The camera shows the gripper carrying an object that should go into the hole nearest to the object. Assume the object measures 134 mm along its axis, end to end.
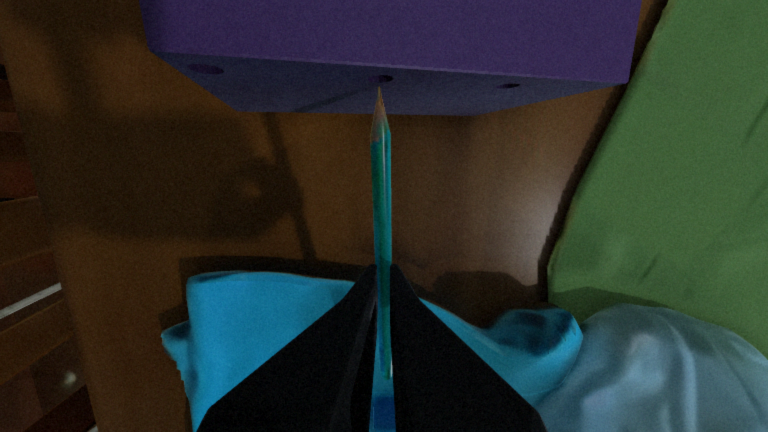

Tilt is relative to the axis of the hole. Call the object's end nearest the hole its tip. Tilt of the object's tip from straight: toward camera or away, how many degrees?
Toward, 14°
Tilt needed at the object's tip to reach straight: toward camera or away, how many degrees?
Away, 14°
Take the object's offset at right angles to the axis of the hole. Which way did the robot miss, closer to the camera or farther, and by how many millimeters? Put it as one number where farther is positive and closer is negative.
+4.7 mm
